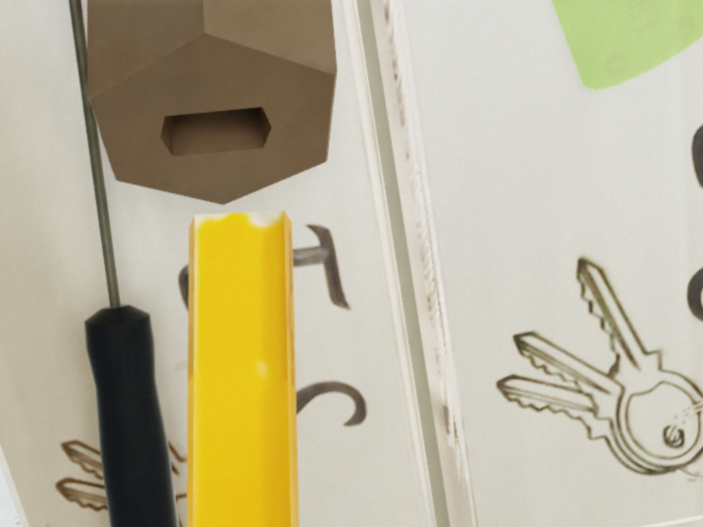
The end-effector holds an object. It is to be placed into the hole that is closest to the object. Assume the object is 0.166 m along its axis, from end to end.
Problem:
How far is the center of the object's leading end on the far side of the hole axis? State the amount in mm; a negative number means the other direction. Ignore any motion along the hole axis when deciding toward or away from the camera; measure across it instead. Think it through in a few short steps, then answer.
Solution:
Leading end at (240, 225), hole at (215, 132)
Gap along the axis ≈ 25.6 mm
Pushed straight in, it lands at (233, 91)
Its miss has a component of 39.6 px toward the camera
Scale that way ≈ 3.74 px/mm
Offset = 39.6 / 3.74 = 10.6 mm
=> -10.6

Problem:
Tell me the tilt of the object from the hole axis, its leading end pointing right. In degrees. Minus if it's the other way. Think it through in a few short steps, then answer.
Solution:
Leading end at (240, 225)
30 mm back along its center line: (241, 399)
If it were straight, that would be at (248, 398)
The difference has a component of 7.1 px left
At about 6.41 px/mm, that's 7.1 / 6.41 = 1.1 mm
Its back end leans asin(1.1 / 30) = 2° that way, so its leading end points right
=> +2

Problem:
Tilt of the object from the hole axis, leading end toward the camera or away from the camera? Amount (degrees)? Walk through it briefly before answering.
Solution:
If it were straight, the object would be seen about 60° from end-on
It's seen about 60° from end-on
Its back end leans 60 - 60 = 0°
=> 0 degrees

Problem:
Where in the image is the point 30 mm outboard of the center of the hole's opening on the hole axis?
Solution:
(221, 280)

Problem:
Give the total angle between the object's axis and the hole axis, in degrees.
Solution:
2 degrees
